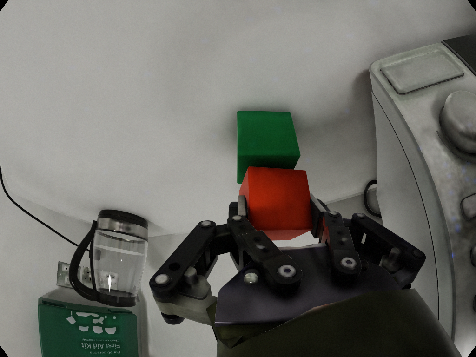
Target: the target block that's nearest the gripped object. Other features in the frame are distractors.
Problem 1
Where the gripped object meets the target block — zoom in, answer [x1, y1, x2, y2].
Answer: [180, 130, 320, 270]
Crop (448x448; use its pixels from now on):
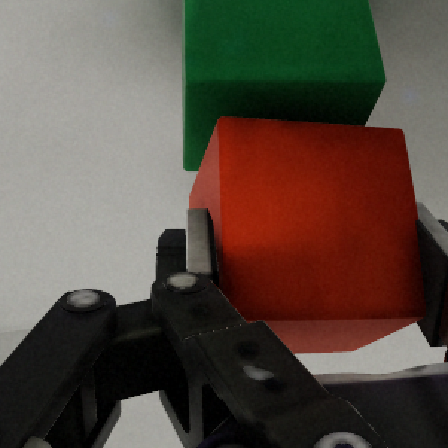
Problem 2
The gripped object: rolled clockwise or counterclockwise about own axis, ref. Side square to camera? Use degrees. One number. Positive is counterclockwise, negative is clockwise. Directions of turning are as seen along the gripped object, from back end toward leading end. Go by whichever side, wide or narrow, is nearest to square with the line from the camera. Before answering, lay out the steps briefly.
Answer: Across its leading end, its midline runs from (201, 158) to (369, 167)
Square to the camera, that would run from (201, 171) to (375, 155)
So it's rolled about 19° clockwise
Answer: -19
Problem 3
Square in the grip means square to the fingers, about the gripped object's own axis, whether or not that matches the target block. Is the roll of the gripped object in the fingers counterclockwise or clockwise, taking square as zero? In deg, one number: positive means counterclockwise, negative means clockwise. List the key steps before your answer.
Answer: Across its leading end, its midline runs from (201, 158) to (369, 167)
Square in the fingers, that would run from (200, 165) to (373, 161)
So it's rolled about 9° clockwise
Answer: -9
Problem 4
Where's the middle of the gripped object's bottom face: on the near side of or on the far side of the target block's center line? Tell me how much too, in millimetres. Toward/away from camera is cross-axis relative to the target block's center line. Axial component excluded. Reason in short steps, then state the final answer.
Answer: Leading end at (288, 163), target block at (275, 132)
Gap along the axis ≈ 4.6 mm
Pushed straight on, it lands at (287, 148)
Its miss has a component of 17.6 px to the far side
Scale that way ≈ 1.72 px/mm
Offset = 17.6 / 1.72 = 10.2 mm
Answer: far side, 10.2 mm
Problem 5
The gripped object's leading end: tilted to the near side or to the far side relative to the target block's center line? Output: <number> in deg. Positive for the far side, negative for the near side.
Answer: -1
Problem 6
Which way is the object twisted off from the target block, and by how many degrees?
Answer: Clockwise, 7°
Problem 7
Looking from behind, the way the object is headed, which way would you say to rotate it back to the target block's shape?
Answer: Counterclockwise.
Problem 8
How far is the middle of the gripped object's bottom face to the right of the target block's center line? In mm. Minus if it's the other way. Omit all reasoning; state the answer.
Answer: +2.7
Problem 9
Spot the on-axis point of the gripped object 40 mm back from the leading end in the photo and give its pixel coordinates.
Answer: (299, 303)
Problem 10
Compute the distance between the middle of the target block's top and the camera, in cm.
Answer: 17.3 cm
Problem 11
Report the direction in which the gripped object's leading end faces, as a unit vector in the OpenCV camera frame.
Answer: [-0.01, -0.89, 0.45]
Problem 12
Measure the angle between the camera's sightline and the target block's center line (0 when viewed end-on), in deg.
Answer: 61 degrees
